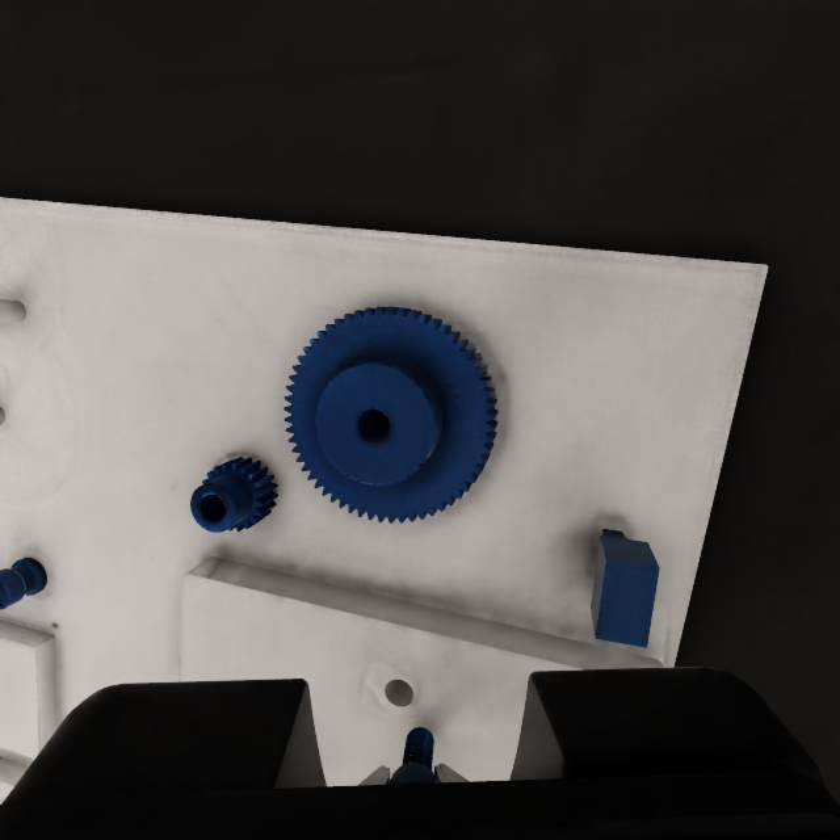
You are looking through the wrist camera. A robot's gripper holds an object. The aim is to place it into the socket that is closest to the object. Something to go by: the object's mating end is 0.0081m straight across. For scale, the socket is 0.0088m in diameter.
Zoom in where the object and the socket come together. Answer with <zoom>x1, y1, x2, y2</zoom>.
<zoom>360, 620, 580, 840</zoom>
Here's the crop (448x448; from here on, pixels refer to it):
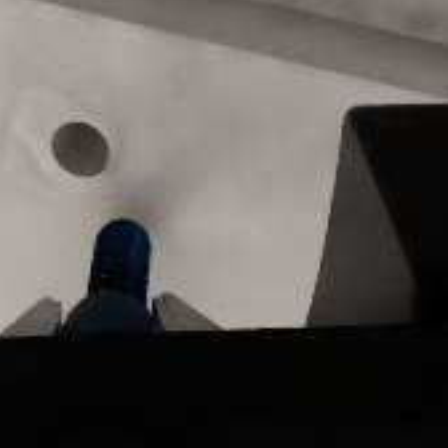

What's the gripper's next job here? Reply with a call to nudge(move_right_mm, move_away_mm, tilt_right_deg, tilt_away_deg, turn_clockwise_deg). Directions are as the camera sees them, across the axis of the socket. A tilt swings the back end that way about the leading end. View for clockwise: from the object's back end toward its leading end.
nudge(-10.5, -7.8, -5, 12, 0)

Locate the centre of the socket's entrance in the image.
(80, 149)

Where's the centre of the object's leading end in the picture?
(123, 244)

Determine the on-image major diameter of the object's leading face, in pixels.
57 px

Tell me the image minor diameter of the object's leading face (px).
54 px

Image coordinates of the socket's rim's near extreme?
(88, 125)

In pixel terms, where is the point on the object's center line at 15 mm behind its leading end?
(114, 311)

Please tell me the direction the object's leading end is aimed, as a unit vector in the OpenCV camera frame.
[0.07, 0.00, 1.00]

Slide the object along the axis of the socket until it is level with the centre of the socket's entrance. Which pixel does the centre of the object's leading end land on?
(130, 221)
